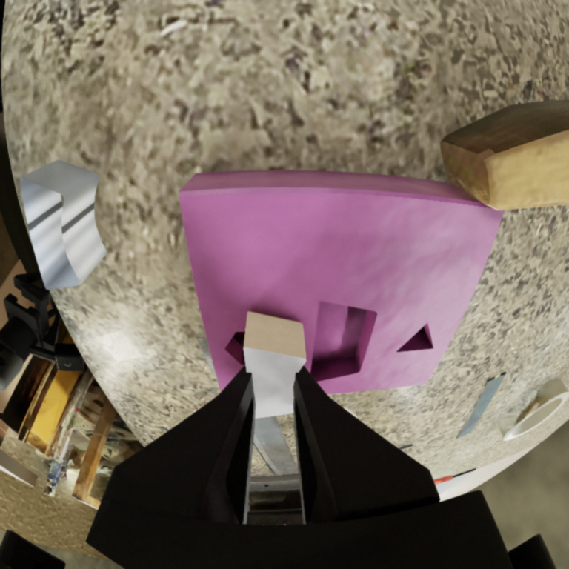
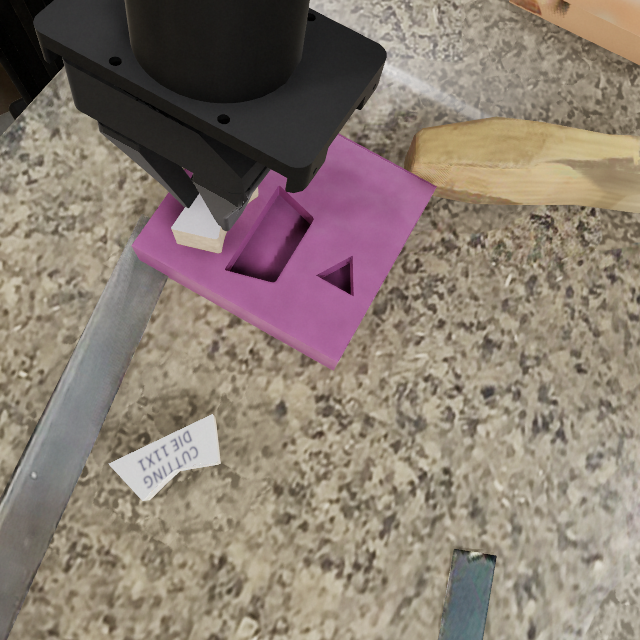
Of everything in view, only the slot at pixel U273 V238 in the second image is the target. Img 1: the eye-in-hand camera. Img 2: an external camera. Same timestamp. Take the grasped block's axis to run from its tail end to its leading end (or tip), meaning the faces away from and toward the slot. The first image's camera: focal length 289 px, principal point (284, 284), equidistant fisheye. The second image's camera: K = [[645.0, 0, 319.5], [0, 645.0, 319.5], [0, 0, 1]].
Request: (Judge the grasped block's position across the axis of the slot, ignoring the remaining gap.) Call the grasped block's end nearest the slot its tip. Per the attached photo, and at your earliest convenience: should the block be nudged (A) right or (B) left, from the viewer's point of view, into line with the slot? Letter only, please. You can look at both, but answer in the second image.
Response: A

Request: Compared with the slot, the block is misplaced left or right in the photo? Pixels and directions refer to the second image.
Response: Left

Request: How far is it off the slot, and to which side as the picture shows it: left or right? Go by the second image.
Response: 24 mm to the left

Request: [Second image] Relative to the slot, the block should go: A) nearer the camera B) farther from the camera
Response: A

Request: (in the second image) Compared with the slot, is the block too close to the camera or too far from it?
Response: Too far
